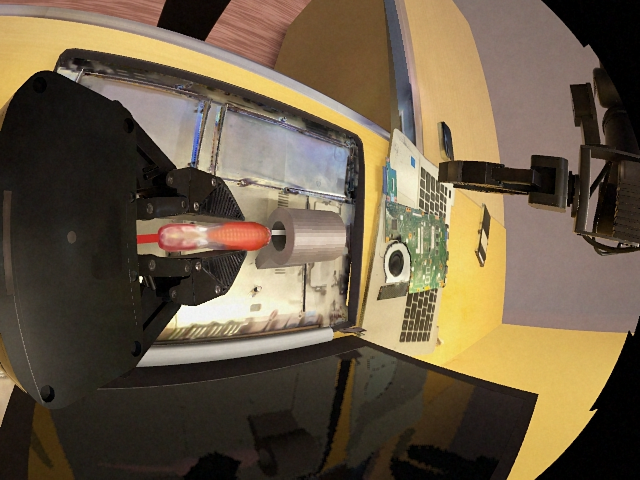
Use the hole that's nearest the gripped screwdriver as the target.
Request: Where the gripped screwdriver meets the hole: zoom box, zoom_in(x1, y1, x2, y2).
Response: zoom_in(170, 170, 310, 310)
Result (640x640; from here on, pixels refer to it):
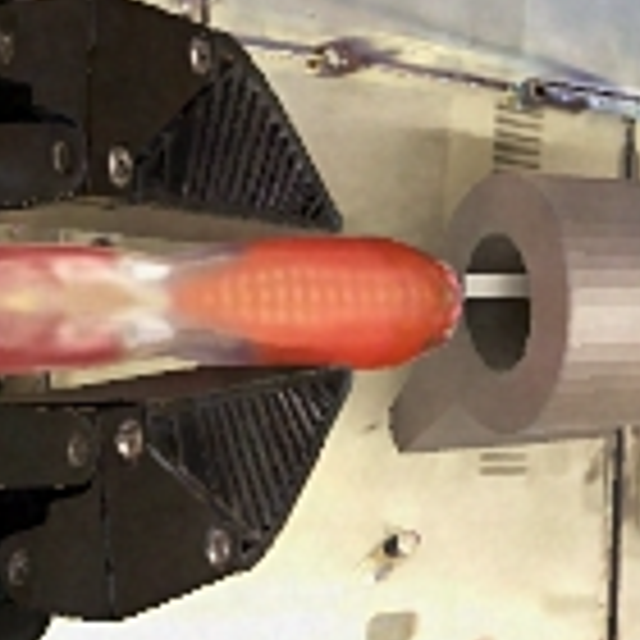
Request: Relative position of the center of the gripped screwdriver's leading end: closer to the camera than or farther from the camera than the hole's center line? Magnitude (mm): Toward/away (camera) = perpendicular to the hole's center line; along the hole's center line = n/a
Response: 8.0 mm farther
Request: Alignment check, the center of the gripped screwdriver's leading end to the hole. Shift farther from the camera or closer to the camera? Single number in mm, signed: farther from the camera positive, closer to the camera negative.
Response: -8.0
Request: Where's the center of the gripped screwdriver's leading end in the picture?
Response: (447, 300)
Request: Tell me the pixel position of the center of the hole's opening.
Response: (496, 303)
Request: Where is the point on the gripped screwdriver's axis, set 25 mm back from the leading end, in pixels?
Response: (320, 303)
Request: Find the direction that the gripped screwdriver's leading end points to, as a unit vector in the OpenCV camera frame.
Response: [0.77, -0.03, 0.64]
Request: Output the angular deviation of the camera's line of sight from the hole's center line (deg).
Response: 59
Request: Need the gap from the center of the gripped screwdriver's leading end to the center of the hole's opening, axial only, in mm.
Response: 5.5
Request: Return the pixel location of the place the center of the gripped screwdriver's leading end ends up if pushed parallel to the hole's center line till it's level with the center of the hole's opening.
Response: (473, 300)
